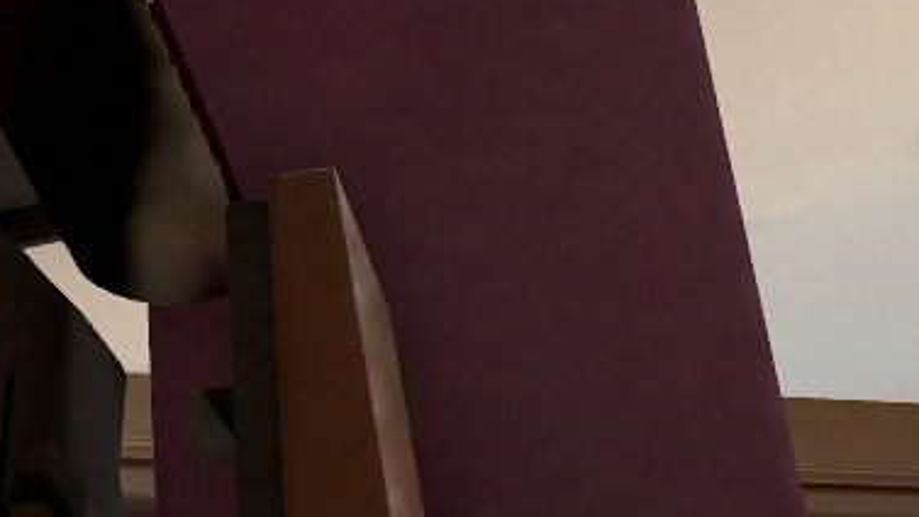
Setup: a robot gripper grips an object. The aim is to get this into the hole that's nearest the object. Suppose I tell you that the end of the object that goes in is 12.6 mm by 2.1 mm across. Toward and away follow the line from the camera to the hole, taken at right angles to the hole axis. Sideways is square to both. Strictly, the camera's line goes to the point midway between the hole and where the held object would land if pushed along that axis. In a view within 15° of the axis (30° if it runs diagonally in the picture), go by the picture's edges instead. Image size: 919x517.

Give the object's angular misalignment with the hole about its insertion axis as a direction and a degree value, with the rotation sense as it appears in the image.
clockwise 4.0 deg
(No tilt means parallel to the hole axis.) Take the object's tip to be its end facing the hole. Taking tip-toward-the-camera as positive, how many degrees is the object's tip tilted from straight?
4.9 degrees
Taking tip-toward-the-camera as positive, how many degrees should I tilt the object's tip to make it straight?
-4.9 degrees
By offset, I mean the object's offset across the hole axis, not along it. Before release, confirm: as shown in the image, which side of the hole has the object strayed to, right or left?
Left
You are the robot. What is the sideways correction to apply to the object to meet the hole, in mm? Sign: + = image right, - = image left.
+3 mm
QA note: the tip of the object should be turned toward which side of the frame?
Right
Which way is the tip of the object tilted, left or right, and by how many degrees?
Left, 3.1 degrees
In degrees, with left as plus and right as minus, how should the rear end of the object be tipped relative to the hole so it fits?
+3.1°
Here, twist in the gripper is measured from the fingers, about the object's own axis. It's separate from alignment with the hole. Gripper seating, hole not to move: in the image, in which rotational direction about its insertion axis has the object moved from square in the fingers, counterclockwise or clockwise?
Clockwise
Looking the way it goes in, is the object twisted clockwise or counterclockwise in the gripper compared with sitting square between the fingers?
It's twisted clockwise in the gripper.
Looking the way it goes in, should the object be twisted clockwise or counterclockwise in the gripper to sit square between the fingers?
It should be twisted counterclockwise in the gripper.
